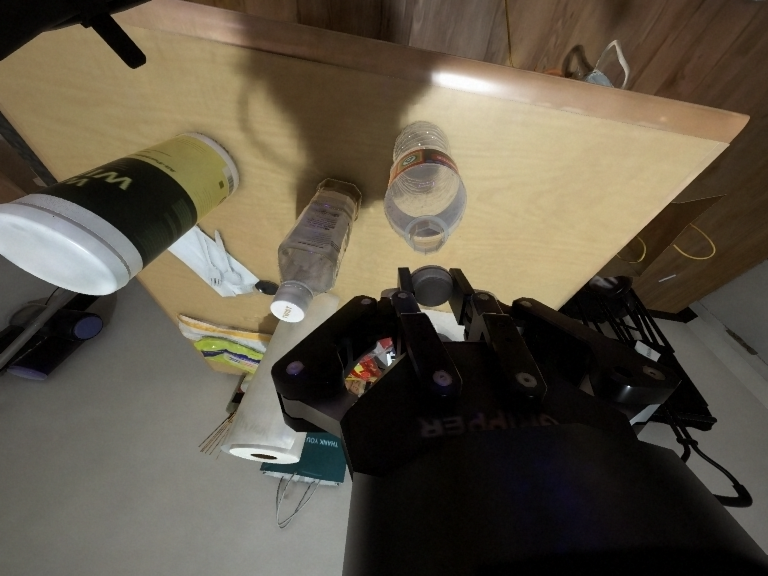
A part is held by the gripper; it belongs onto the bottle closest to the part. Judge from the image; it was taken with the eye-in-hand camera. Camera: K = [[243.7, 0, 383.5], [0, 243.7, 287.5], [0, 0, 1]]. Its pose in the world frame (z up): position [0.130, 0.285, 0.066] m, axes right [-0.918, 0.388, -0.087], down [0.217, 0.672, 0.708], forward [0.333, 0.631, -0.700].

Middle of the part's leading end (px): [429, 282]
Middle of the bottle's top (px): [427, 241]
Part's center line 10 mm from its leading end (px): [431, 291]
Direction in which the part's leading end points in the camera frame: [0.02, -0.58, 0.81]
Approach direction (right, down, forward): [0.09, -0.71, 0.70]
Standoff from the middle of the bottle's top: 24 mm
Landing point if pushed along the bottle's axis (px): [427, 259]
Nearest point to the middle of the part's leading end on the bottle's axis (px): [428, 264]

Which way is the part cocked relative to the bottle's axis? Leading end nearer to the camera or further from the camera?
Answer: Further

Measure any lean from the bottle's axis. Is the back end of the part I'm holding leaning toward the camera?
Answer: Yes.

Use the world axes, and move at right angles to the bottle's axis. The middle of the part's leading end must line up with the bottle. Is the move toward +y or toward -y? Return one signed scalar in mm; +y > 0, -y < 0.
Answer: -15

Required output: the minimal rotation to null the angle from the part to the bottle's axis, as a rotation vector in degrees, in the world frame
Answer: [-7, 7, 0]

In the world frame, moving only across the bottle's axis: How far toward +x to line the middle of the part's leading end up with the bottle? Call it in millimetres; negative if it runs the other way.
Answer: -4

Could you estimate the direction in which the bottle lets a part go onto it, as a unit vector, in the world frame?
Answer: [0.00, 0.00, -1.00]

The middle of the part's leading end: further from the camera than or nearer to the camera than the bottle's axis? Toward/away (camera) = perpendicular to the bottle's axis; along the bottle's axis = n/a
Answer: Further

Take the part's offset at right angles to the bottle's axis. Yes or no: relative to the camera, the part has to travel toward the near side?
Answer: Yes

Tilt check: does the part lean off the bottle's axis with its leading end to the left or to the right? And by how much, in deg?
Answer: Left, 6°

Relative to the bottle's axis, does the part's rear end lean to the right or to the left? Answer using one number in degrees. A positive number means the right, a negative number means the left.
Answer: 6
